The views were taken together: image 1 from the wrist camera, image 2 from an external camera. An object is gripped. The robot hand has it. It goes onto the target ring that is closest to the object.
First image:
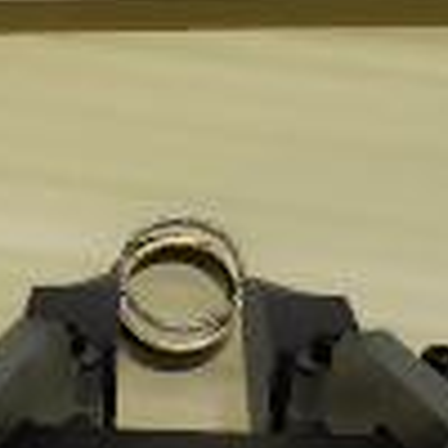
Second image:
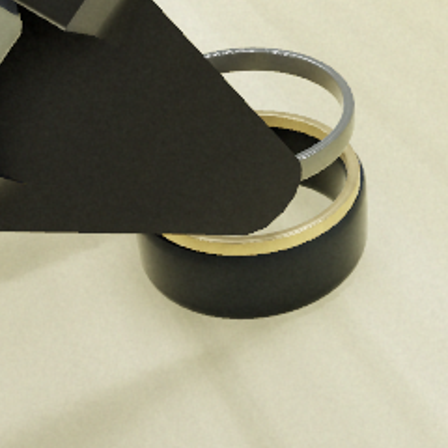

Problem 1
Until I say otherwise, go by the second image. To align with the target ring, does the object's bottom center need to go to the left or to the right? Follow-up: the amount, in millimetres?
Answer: 0.1 mm right
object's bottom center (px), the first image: x=180, y=277
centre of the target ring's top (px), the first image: x=180, y=290
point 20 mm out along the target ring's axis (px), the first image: x=183, y=232
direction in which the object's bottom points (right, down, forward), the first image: [0.03, 0.56, 0.83]
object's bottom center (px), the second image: x=243, y=125
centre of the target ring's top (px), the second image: x=248, y=168
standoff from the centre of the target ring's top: 5.0 mm
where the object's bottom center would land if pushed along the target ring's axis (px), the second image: x=247, y=168
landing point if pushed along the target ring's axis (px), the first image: x=179, y=290
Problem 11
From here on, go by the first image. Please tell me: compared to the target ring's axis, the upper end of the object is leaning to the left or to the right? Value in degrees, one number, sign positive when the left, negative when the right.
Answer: -1
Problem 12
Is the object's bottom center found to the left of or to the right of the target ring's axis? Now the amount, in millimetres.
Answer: 0.0 mm
